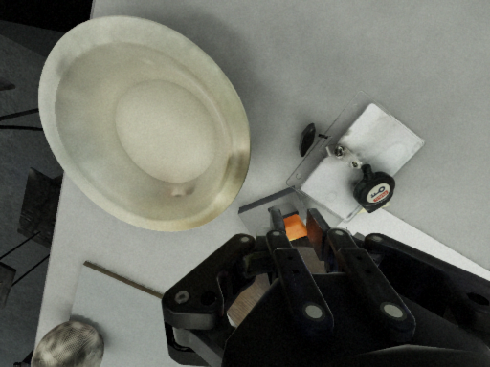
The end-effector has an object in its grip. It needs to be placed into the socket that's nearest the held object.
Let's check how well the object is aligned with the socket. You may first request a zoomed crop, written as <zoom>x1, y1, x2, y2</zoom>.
<zoom>230, 160, 330, 260</zoom>
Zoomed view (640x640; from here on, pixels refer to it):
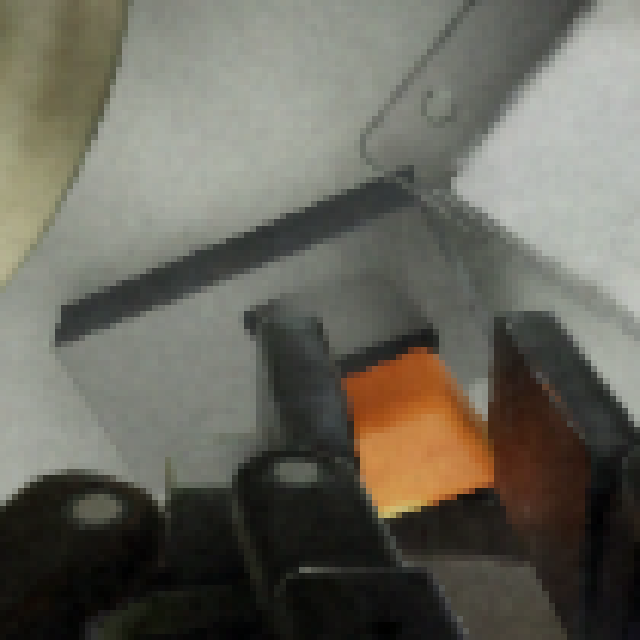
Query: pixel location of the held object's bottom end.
[385, 410]
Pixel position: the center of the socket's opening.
[340, 331]
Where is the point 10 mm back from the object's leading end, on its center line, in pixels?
[393, 460]
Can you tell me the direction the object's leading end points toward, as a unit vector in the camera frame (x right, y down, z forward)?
[0.09, -0.45, 0.89]
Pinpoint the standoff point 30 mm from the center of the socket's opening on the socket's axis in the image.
[349, 465]
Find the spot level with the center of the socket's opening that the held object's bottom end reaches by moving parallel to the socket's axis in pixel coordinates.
[376, 326]
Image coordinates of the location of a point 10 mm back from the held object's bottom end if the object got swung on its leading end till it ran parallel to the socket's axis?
[390, 459]
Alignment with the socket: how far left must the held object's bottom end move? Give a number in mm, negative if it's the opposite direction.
5.2
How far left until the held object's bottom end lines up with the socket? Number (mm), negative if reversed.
5.2
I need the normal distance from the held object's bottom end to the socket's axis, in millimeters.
5.2 mm
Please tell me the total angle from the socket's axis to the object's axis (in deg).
2 degrees
